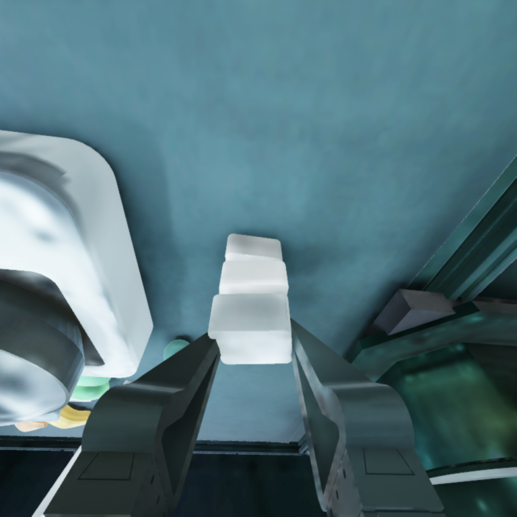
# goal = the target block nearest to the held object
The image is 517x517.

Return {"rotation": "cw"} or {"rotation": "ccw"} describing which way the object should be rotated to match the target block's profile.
{"rotation": "cw"}
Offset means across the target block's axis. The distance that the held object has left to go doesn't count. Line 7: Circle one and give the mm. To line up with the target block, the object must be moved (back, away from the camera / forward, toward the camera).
Back, away from the camera, 5.4 mm
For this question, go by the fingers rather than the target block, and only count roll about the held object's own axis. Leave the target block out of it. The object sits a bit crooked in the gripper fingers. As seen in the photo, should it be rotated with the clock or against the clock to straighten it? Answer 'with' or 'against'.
with
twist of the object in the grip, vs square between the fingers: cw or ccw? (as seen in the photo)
ccw
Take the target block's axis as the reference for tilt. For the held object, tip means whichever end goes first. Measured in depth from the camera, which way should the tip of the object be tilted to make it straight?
Away from the camera
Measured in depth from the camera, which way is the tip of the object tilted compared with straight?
Toward the camera
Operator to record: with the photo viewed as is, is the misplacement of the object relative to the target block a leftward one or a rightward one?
Rightward
